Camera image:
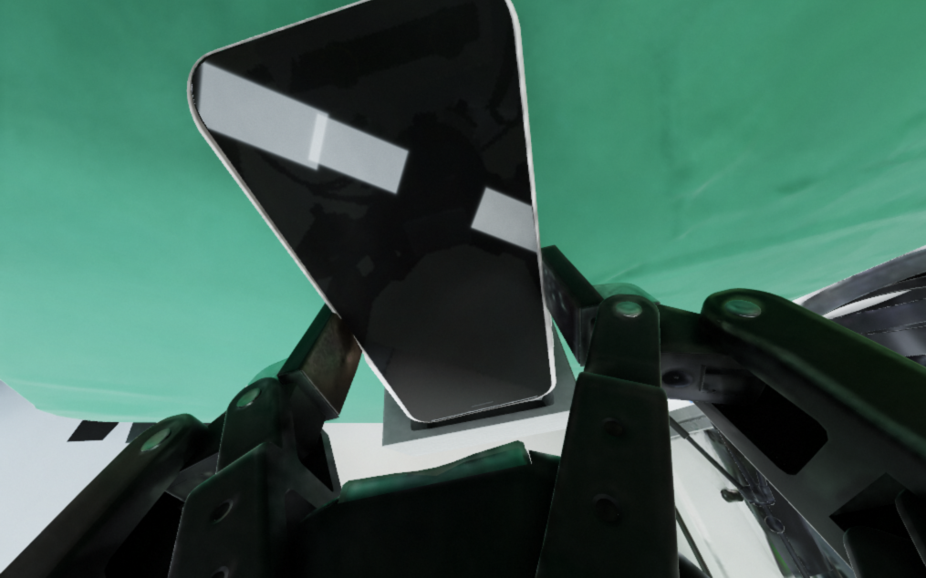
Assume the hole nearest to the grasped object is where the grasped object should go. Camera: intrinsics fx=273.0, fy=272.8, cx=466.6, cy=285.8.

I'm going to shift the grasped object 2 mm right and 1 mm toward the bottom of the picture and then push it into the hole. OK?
Not yet. That move goes the wrong way. Swing the grasped object's back end 6° right and 16° toward the bottom of the picture, pivoting on its leading end. Move the grasped object 2 mm left and 1 mm toward the bottom of the picture. Then slide it straight in.

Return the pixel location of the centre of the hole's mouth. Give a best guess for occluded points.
(481, 406)

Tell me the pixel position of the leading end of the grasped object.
(483, 403)

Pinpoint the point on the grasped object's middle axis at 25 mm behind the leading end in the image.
(473, 374)

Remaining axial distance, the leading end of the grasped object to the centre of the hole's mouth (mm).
Unclear when looking along the axis: roughly 0 to 7 mm. A side view would help.

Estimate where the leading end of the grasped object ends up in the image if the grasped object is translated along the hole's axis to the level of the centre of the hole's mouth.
(484, 404)

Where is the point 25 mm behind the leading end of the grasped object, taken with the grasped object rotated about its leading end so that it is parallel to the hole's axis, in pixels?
(478, 389)

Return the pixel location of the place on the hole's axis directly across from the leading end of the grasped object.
(480, 404)
